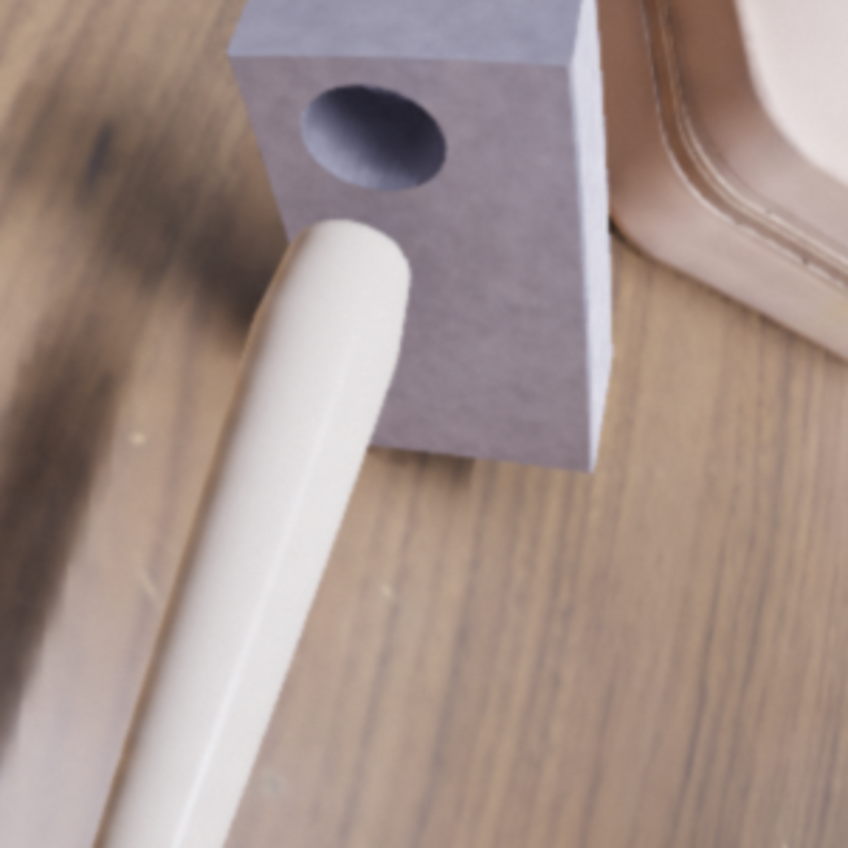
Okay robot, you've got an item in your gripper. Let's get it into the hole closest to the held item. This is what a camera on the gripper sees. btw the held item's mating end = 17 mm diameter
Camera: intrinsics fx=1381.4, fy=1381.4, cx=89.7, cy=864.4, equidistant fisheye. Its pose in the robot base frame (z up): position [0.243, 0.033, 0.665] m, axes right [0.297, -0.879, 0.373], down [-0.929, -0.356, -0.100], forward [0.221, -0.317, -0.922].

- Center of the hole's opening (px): (373, 139)
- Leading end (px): (356, 245)
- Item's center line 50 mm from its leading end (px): (233, 616)
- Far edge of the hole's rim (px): (360, 186)
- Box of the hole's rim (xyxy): [300, 85, 446, 190]
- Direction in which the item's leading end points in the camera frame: [0.33, -0.94, 0.10]

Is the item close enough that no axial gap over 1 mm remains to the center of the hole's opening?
No
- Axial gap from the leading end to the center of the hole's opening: 14.4 mm
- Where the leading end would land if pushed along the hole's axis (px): (379, 164)
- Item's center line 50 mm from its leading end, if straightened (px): (253, 601)

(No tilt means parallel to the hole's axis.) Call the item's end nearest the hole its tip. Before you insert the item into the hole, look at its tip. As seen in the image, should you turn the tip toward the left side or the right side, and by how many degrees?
The left side, 1.8 degrees

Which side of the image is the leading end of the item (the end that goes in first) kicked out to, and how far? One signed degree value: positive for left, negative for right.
-1.8°

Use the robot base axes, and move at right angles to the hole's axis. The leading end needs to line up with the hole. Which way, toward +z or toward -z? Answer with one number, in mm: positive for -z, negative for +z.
-3.3

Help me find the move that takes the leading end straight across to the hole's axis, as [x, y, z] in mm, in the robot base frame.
[0.0, 3.0, 3.3]

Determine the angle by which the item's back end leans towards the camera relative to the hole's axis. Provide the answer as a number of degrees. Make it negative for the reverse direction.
-6.7

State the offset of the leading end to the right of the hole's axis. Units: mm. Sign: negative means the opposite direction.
1.6

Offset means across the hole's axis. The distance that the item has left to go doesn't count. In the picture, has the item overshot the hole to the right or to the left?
It has overshot to the right.

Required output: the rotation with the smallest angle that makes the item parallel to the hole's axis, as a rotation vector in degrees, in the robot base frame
[0, 7, -1]

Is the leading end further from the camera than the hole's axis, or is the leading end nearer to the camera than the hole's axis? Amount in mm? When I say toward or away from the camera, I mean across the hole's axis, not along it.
Further, 4.2 mm

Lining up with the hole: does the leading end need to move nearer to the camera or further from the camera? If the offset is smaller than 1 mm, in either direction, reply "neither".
Nearer
